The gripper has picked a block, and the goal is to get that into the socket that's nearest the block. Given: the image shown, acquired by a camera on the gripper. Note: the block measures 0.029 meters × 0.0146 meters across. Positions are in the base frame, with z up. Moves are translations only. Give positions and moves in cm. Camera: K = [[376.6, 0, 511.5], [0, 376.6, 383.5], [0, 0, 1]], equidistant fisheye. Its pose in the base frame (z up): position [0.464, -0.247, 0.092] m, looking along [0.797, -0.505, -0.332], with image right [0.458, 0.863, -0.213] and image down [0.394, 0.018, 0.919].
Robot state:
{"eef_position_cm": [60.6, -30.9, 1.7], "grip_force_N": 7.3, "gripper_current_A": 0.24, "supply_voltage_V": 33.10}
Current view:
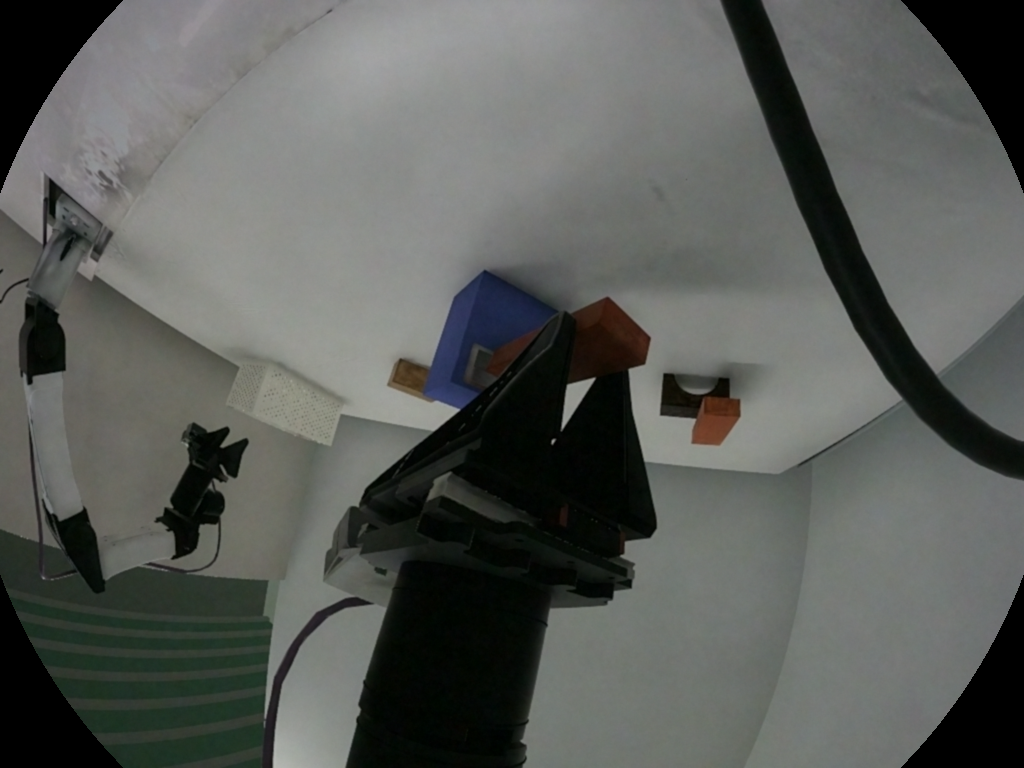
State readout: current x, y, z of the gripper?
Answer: [60.6, -30.9, 1.7]
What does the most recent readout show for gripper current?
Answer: 0.24 A
